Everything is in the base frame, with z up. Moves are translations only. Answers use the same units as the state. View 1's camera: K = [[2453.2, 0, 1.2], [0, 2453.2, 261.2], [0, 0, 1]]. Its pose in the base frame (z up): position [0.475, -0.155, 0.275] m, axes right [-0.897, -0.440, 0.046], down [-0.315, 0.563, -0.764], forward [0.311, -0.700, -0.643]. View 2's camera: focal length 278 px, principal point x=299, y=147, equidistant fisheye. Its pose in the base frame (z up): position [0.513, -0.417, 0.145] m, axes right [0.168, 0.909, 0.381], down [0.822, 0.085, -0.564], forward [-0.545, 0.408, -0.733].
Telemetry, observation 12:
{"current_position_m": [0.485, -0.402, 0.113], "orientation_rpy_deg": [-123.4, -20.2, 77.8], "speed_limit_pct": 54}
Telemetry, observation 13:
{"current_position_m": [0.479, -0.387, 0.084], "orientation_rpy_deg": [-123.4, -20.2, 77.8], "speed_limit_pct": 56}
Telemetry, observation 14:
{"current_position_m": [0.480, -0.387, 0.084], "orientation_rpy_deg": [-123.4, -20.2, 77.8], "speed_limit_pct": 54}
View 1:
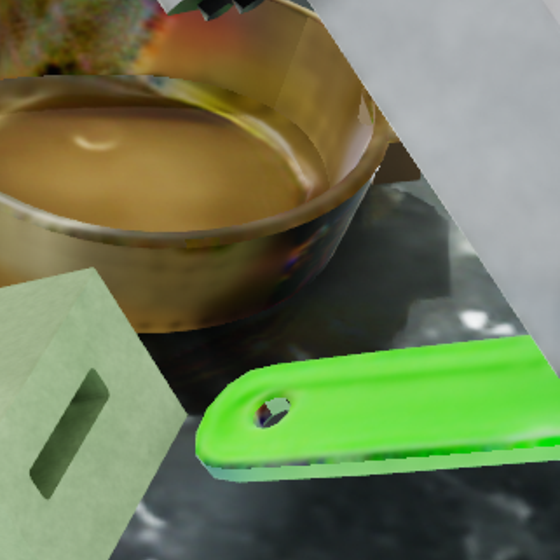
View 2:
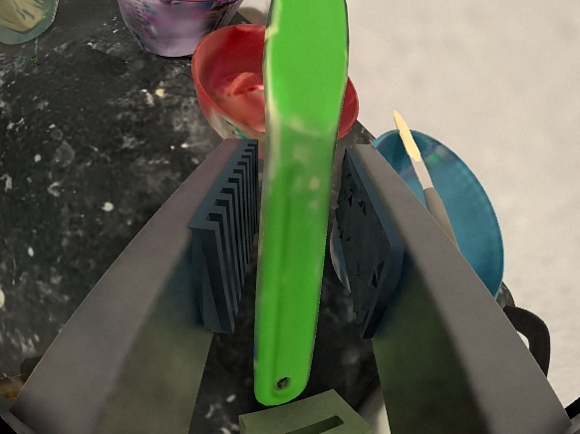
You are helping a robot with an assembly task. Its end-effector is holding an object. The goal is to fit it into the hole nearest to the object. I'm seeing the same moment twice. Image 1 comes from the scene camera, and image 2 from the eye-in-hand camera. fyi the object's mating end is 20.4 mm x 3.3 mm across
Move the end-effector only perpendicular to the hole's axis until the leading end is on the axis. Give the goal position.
[0.485, -0.377, 0.092]
